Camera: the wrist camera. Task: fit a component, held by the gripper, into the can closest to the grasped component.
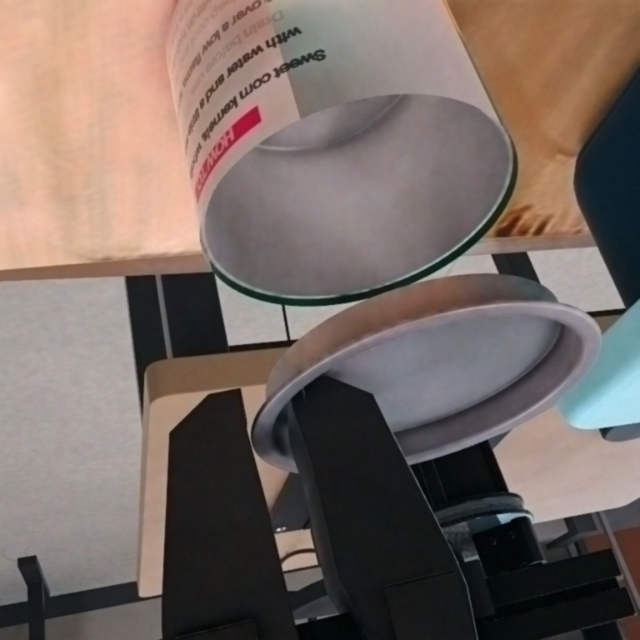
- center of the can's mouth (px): [359, 211]
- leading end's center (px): [411, 362]
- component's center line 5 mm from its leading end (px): [419, 386]
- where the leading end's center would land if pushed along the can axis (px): [366, 223]
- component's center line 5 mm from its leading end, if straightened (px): [419, 386]
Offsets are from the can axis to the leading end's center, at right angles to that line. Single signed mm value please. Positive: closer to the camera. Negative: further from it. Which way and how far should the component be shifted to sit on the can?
4.9
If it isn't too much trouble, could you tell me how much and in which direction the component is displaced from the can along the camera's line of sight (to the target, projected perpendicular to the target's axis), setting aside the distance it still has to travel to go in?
4.9 mm away from the camera
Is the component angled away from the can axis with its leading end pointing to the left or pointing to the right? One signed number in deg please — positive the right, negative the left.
-1
